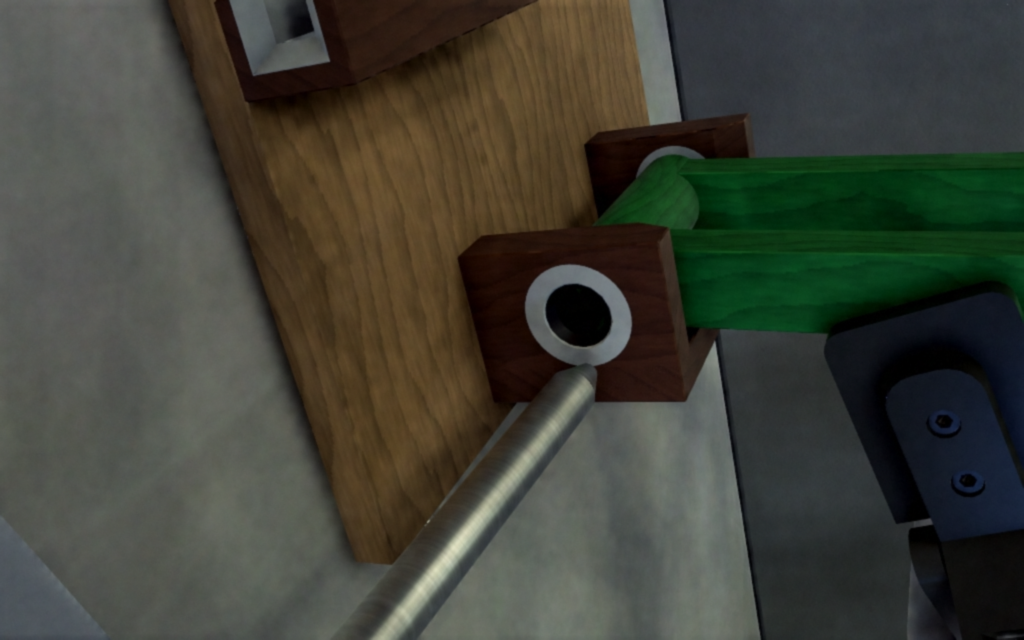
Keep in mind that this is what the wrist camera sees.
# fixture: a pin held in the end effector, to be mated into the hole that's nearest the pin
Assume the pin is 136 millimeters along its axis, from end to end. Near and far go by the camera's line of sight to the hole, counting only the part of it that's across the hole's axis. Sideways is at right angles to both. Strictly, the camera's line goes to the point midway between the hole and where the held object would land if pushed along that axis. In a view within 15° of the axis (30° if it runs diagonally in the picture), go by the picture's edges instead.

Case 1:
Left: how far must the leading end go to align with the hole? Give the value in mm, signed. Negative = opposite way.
8
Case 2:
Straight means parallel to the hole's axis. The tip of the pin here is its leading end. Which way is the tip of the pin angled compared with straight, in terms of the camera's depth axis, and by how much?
Toward the camera, 3.3°
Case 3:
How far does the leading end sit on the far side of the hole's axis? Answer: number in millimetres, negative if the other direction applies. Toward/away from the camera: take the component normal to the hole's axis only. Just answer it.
7
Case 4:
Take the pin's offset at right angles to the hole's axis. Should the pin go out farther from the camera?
No
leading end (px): [588, 371]
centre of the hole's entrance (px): [577, 315]
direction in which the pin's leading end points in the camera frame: [0.45, -0.44, 0.78]
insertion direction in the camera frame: [0.38, -0.43, 0.82]
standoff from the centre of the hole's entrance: 3 mm
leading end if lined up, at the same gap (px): [572, 323]
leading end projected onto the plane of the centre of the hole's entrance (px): [594, 363]
